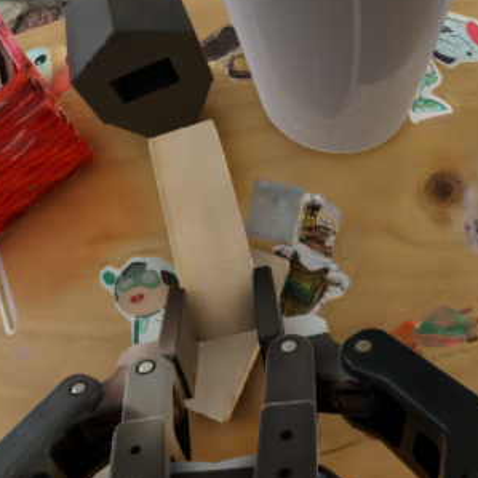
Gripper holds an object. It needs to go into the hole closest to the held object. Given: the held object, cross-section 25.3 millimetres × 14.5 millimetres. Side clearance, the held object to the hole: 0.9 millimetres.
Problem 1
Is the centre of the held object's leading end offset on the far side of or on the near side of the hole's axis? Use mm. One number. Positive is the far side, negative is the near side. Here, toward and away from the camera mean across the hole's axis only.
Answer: 1.8
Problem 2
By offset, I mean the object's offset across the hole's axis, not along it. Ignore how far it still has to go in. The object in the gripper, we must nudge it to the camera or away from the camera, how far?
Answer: To the camera, 1.8 mm.
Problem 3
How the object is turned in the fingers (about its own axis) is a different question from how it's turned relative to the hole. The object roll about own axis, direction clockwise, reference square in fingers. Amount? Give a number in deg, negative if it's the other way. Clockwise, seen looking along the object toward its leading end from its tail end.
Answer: -1
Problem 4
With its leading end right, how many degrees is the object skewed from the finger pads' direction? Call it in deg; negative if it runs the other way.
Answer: -4
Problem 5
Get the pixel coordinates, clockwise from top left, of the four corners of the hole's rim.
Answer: (108, 82), (168, 57), (180, 81), (124, 104)
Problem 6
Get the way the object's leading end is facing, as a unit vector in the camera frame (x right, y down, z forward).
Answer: [-0.20, -0.94, 0.28]
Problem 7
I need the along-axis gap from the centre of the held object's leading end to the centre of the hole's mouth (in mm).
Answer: 31.6
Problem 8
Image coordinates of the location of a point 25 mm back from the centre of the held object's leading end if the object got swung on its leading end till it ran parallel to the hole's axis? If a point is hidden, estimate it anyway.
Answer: (198, 191)
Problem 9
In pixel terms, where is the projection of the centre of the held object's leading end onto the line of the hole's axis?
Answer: (159, 139)
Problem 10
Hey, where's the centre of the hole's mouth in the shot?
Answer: (145, 81)
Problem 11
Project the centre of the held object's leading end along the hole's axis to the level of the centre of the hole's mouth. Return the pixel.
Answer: (166, 78)
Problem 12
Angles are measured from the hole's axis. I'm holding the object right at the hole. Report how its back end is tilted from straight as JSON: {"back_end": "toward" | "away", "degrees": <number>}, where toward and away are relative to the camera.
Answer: {"back_end": "away", "degrees": 12}
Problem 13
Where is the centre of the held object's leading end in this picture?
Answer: (183, 135)
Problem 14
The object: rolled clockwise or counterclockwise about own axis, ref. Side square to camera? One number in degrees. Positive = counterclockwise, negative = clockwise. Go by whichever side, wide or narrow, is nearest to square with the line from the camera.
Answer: 7
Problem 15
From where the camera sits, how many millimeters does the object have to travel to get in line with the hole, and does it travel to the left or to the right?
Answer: 9.1 mm, to the left
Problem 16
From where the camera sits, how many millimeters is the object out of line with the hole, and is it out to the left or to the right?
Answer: 9.1 mm, to the right
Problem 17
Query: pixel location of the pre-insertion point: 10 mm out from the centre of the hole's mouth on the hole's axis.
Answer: (149, 98)
